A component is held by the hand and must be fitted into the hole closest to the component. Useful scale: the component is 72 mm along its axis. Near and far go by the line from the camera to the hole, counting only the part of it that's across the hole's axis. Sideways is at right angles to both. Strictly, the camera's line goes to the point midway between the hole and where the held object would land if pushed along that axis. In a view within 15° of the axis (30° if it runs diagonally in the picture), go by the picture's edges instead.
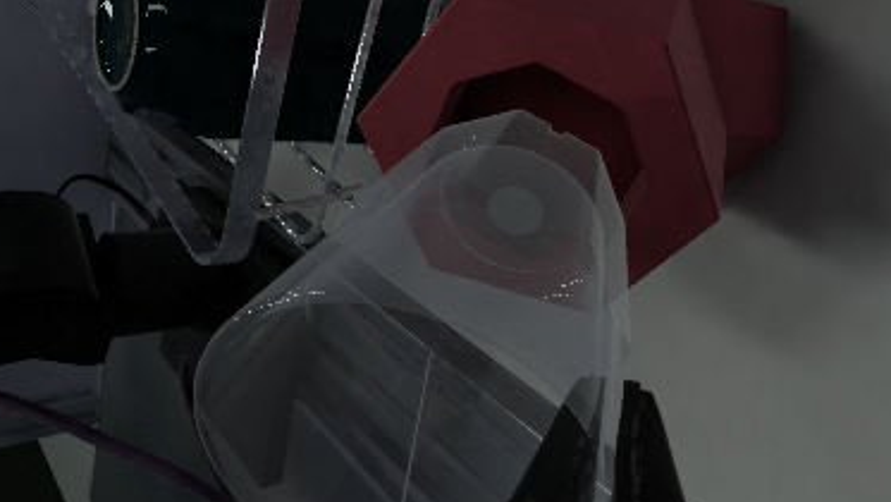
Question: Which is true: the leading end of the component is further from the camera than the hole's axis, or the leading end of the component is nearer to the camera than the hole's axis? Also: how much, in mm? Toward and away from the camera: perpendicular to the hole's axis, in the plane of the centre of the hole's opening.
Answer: further, 0.2 mm
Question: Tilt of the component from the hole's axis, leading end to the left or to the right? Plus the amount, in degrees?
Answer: left, 1°
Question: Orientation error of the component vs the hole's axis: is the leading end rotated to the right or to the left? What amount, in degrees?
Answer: left, 1°
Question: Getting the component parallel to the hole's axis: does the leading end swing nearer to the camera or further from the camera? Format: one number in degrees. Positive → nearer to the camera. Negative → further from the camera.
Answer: 1
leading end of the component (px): (518, 204)
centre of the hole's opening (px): (533, 169)
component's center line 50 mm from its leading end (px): (447, 362)
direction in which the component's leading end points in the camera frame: [0.18, -0.47, 0.86]
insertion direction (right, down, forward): [0.21, -0.48, 0.85]
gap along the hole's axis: 15.0 mm
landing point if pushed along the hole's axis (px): (535, 171)
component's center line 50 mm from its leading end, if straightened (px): (439, 362)
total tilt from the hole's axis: 2°
